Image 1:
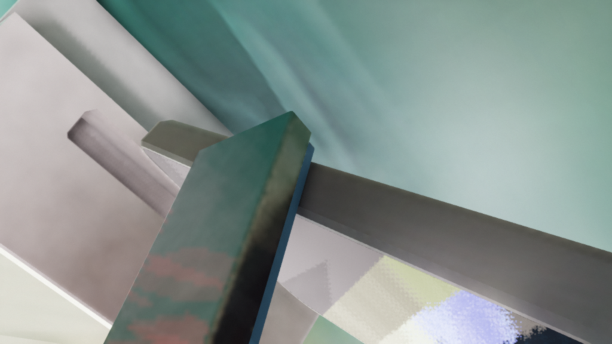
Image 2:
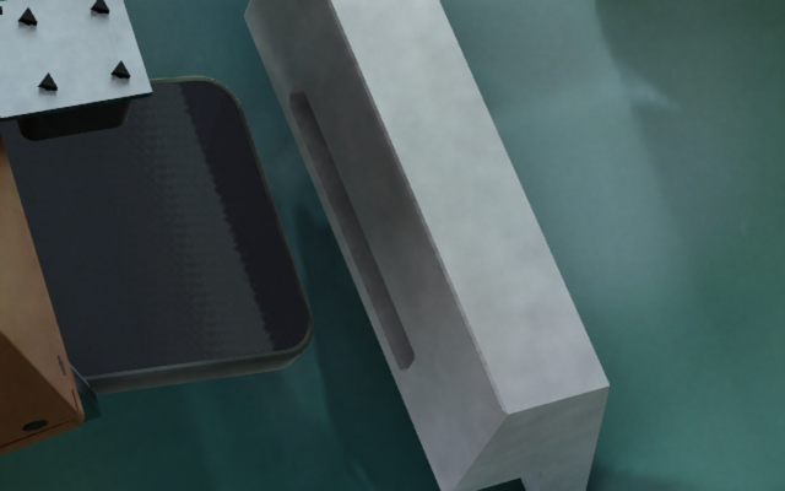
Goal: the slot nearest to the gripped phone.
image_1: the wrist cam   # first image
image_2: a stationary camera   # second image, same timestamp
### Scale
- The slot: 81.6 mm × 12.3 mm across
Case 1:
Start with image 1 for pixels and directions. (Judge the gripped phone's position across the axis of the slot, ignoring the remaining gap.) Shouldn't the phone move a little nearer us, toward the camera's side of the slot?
Yes
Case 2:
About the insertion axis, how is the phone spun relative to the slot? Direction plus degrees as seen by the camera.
CW 2°
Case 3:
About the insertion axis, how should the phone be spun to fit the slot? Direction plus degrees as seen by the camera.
CCW 2°
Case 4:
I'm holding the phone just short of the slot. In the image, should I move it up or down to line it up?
up
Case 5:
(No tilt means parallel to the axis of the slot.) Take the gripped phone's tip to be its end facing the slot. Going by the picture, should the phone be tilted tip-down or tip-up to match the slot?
tip-down
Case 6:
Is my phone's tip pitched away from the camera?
Yes.
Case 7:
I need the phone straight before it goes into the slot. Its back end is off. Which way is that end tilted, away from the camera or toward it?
Toward the camera.
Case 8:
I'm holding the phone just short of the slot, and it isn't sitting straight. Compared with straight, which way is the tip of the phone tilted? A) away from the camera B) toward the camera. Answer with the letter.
A
